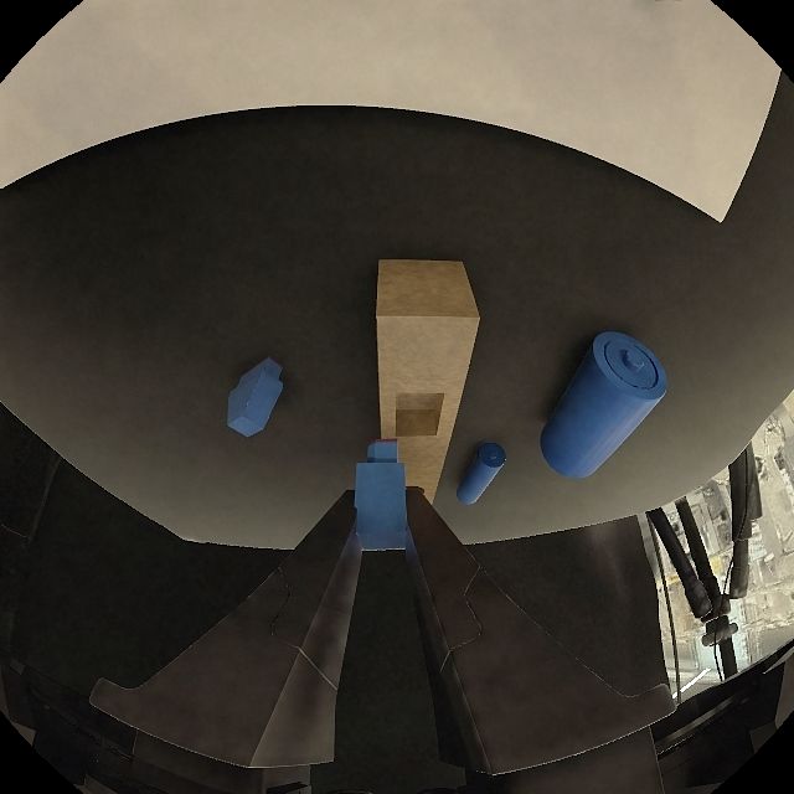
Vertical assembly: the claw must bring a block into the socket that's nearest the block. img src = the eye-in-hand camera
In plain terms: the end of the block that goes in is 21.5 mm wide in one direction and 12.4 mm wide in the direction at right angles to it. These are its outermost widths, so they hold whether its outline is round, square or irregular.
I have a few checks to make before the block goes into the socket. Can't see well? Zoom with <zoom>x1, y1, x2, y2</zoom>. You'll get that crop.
<zoom>250, 350, 480, 580</zoom>
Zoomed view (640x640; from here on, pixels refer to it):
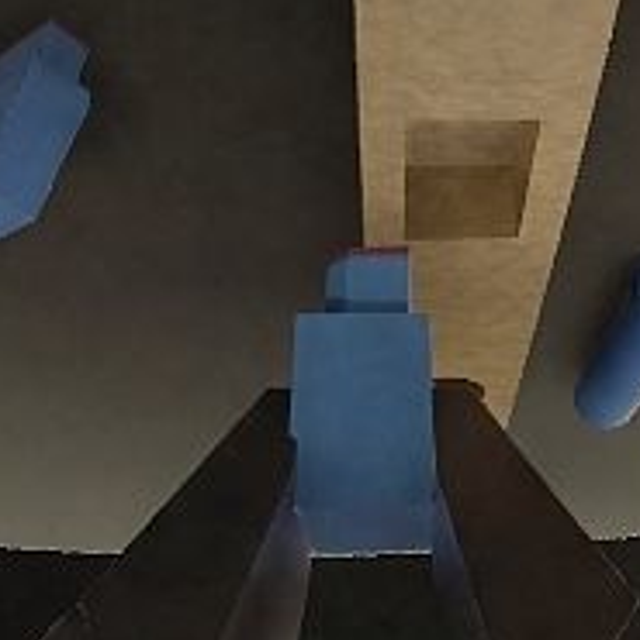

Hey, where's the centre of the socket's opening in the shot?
[466, 184]

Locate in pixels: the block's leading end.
[372, 284]

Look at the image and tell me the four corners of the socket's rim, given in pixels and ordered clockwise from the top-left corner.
[405, 119], [541, 118], [518, 238], [403, 239]

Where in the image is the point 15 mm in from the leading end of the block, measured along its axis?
[370, 417]

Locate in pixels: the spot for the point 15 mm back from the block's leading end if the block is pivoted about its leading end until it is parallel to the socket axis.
[371, 415]

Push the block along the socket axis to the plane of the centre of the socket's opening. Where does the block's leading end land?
[373, 200]

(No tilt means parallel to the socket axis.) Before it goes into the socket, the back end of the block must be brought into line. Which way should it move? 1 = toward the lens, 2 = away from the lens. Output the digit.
1

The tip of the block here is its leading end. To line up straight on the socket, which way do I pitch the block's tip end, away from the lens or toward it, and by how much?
Away from the lens, 3°

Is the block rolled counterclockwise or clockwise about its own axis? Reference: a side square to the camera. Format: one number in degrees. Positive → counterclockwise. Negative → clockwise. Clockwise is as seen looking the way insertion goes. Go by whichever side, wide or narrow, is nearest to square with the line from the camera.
4

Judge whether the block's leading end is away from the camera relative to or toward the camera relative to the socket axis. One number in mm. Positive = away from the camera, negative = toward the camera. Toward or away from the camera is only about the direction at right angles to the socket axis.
2.6

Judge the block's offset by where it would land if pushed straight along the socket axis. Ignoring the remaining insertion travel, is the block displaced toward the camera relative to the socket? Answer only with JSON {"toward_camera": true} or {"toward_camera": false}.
{"toward_camera": false}
